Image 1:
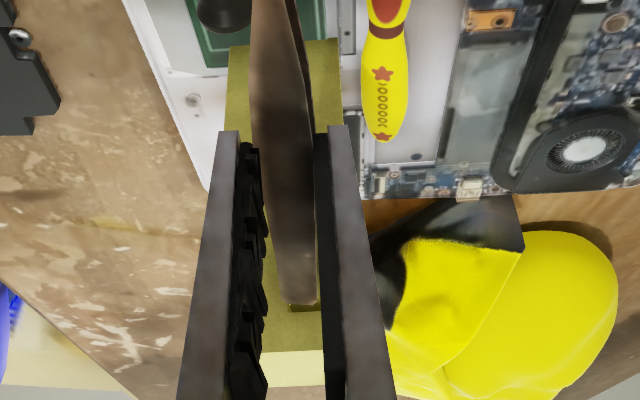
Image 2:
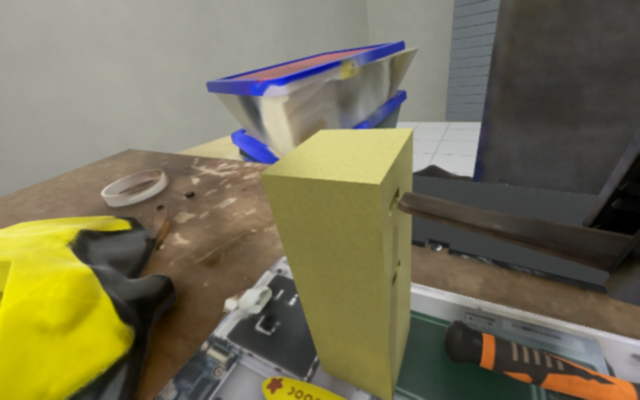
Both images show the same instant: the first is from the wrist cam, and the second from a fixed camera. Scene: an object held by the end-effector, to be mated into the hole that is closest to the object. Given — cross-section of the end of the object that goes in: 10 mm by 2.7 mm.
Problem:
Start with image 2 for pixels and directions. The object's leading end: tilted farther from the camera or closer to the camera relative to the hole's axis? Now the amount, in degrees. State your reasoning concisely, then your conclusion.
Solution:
Leading end at (401, 199)
30 mm back along its center line: (519, 228)
If it were straight, that would be at (523, 213)
The difference has a component of 0.7 px farther from the camera
At about 0.85 px/mm, that's 0.7 / 0.85 = 0.8 mm
Its rear end leans asin(0.8 / 30) = 2° that way, so its leading end points closer to the camera
Final answer: closer, 2 degrees

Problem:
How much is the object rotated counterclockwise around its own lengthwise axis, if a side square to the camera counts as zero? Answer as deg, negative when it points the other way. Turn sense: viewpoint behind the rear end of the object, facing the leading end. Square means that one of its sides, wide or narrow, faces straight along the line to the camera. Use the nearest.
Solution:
28

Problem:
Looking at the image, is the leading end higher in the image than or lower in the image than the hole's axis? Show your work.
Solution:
Leading end at (401, 199), hole at (394, 201)
Gap along the axis ≈ 1.5 mm
Pushed straight in, it lands at (396, 199)
Its miss has a component of 2.4 px up in the image
Scale that way ≈ 3.29 px/mm
Offset = 2.4 / 3.29 = 0.7 mm
Final answer: higher

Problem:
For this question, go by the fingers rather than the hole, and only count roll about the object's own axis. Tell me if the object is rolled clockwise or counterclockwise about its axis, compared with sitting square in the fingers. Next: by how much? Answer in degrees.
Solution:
clockwise, 8 degrees

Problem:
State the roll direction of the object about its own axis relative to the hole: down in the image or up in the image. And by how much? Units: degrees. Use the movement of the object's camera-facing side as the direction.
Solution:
up, 7 degrees

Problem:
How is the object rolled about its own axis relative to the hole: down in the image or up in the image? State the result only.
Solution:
up

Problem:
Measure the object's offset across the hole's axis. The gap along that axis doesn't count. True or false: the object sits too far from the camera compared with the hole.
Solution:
True

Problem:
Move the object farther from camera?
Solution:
No

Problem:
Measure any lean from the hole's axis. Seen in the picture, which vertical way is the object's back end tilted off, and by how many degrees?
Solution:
Down, 7°

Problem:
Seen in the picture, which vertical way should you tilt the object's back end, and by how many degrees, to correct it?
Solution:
Up, 7°
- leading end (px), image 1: (299, 301)
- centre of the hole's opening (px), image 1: (307, 304)
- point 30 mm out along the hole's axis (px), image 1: (298, 258)
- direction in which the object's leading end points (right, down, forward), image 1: [0.02, 0.62, 0.79]
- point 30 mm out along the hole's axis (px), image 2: (517, 215)
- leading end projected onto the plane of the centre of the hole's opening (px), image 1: (300, 303)
